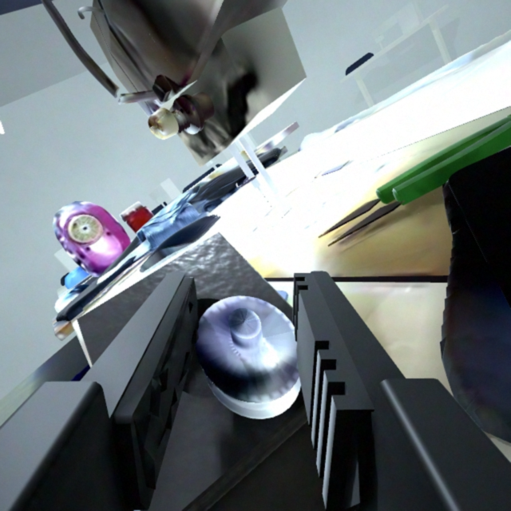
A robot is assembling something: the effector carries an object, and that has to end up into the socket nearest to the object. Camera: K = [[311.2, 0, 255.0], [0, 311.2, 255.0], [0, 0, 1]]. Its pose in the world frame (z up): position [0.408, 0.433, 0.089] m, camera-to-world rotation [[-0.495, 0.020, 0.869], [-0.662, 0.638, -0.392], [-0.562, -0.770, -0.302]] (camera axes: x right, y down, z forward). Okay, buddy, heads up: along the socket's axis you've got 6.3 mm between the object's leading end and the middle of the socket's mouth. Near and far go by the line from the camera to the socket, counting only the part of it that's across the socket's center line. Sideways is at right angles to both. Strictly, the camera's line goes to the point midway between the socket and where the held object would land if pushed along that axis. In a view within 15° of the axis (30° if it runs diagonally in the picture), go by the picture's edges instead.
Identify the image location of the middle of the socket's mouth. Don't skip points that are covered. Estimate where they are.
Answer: x=204, y=342
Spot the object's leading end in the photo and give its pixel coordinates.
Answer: x=251, y=363
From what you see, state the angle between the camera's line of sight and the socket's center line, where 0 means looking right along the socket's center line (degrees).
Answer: 31°
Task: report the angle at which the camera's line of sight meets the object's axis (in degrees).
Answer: 23°
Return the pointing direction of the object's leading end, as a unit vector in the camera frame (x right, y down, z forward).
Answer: [0.02, 0.67, 0.74]
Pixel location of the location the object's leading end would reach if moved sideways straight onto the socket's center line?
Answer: x=197, y=331
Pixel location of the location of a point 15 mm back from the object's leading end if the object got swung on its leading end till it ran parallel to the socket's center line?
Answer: x=237, y=333
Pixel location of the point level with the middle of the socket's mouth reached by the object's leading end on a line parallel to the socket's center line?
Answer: x=255, y=372
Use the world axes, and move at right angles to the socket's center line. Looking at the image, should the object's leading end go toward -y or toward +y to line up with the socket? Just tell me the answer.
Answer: +y
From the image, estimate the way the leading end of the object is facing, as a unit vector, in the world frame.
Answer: [0.65, 0.13, -0.75]
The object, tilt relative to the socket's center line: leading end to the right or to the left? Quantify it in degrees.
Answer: left, 8°
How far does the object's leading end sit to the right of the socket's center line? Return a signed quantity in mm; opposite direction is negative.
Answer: 7
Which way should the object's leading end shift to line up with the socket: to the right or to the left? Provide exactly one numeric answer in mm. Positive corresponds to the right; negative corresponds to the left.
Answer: -7
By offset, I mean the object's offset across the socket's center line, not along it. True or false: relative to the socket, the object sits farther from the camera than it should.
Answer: False
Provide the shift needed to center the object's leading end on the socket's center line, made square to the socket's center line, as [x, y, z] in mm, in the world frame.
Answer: [13.3, 2.6, 9.5]
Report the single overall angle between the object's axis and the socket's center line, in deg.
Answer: 9°
